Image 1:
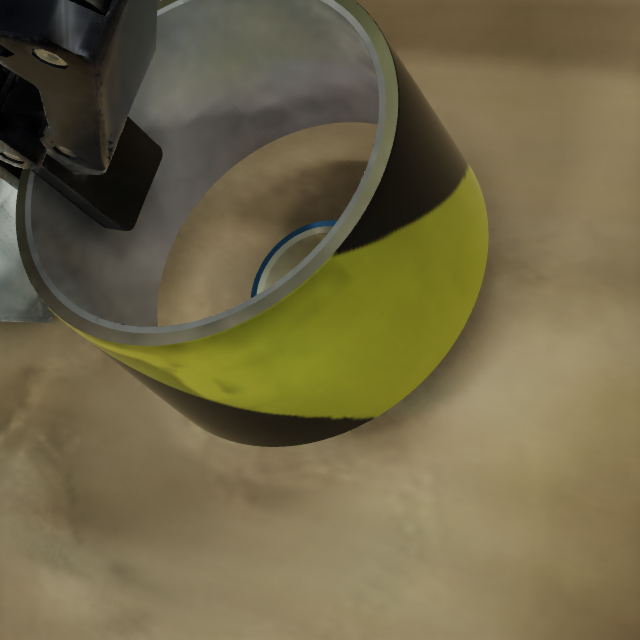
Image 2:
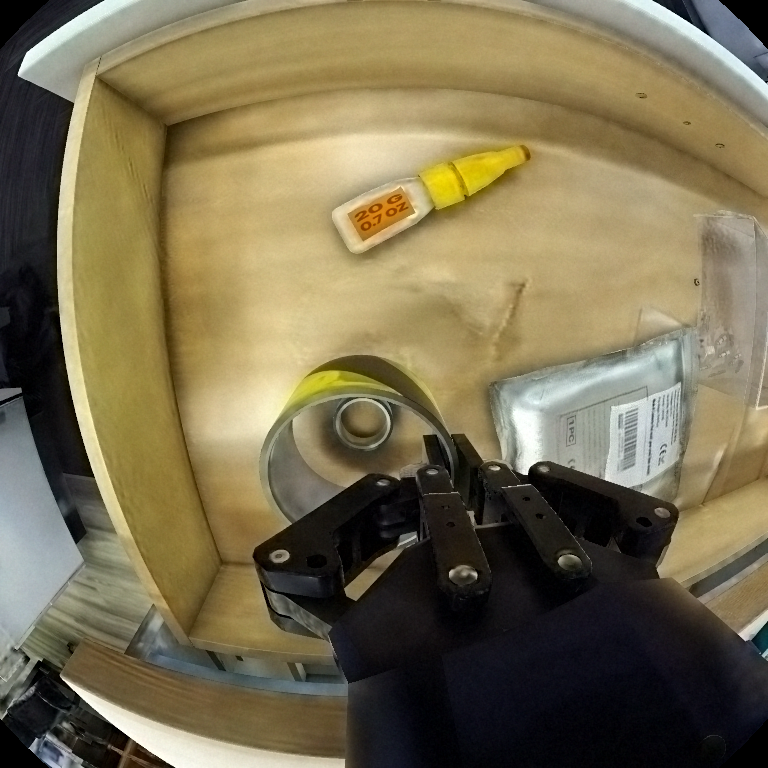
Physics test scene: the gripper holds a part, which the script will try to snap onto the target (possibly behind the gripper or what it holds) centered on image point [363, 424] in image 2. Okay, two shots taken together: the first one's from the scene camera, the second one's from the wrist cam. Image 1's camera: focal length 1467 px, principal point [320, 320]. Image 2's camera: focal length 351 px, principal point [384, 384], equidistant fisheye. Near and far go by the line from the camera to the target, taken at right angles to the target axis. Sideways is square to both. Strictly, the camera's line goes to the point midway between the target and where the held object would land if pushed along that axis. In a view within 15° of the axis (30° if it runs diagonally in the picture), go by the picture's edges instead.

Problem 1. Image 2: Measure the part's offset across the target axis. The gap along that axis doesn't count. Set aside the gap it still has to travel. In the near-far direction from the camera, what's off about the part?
It's too far from the camera.
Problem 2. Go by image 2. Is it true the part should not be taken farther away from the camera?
Yes
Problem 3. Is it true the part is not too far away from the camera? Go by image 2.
No
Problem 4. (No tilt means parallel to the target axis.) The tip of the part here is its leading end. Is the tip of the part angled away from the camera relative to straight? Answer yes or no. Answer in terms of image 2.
no
